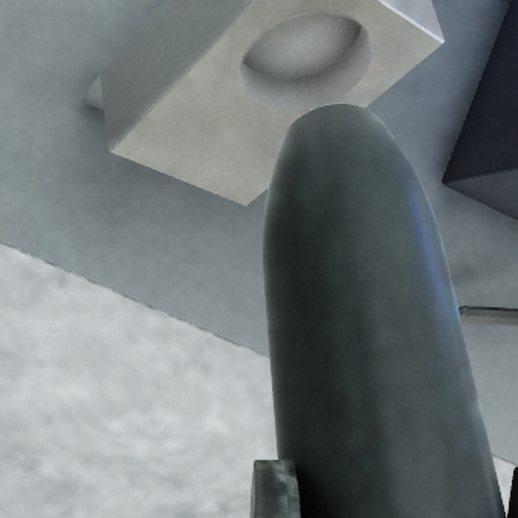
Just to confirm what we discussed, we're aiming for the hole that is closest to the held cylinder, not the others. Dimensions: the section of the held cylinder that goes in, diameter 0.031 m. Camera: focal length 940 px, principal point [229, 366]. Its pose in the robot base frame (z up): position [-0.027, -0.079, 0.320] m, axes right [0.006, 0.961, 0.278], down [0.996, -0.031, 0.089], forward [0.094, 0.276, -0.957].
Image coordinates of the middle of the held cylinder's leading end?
[333, 141]

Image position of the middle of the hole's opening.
[306, 64]

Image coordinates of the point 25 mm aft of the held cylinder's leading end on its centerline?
[345, 218]

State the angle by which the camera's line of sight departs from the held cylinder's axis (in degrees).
43.4

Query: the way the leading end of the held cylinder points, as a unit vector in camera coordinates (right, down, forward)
[-0.05, -0.83, 0.56]

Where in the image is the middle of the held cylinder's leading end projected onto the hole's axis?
[325, 143]

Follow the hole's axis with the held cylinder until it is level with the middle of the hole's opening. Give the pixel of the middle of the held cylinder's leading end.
[313, 61]

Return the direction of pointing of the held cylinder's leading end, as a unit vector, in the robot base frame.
[-0.77, 0.13, -0.62]

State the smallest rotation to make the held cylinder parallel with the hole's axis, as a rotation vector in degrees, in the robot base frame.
[-4, 6, 6]

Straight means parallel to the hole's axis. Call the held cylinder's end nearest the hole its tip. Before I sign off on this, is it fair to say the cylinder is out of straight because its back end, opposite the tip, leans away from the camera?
No

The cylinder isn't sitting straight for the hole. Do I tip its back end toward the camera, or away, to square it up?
Away

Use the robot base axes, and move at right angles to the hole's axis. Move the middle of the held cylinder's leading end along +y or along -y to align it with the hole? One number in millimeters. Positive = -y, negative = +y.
1.7

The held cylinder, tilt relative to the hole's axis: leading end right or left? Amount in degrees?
3.4 degrees right

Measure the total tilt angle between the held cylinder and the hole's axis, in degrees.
9.1
